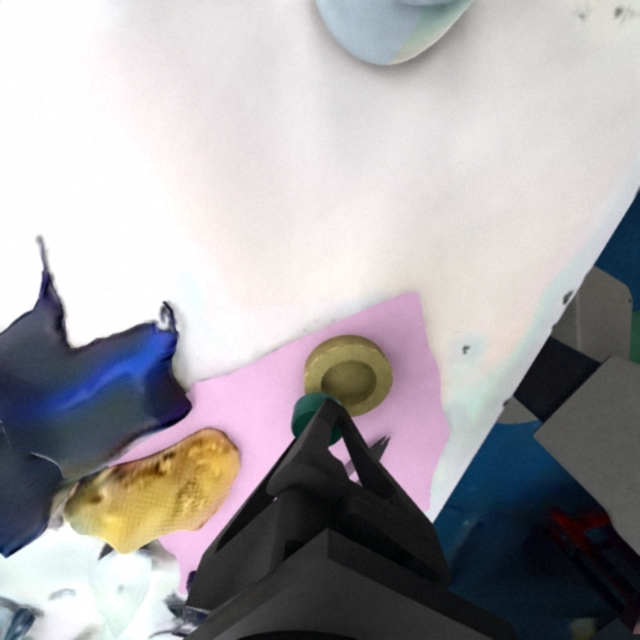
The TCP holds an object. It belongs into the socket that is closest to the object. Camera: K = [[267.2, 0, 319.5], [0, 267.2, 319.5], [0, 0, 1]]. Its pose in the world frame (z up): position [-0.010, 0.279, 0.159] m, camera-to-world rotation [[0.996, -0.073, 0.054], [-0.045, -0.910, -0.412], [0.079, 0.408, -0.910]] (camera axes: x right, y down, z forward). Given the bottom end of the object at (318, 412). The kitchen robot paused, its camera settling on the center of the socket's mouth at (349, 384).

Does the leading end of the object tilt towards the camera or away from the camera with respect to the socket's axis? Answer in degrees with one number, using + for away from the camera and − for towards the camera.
1.2

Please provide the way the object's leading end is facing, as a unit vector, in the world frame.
[0.11, -0.01, -0.99]

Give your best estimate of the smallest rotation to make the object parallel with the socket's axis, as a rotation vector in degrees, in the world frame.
[0, 6, 0]

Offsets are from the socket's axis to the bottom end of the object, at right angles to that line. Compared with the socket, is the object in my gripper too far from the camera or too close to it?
It's too far from the camera.

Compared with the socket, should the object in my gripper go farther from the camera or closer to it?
It should go closer to the camera.

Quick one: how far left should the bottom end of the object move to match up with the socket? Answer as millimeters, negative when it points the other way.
-23.5

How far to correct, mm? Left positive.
-23.5 mm

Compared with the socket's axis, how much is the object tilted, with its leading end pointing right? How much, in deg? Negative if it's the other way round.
6.2

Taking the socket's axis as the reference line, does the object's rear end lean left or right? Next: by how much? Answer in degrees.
left, 6.2°

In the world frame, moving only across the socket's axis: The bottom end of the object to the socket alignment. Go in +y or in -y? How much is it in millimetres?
+y, 17.7 mm
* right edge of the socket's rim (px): (376, 378)
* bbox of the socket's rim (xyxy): [320, 359, 376, 406]
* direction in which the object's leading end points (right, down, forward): [0.03, -0.41, 0.91]
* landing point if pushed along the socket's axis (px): (317, 407)
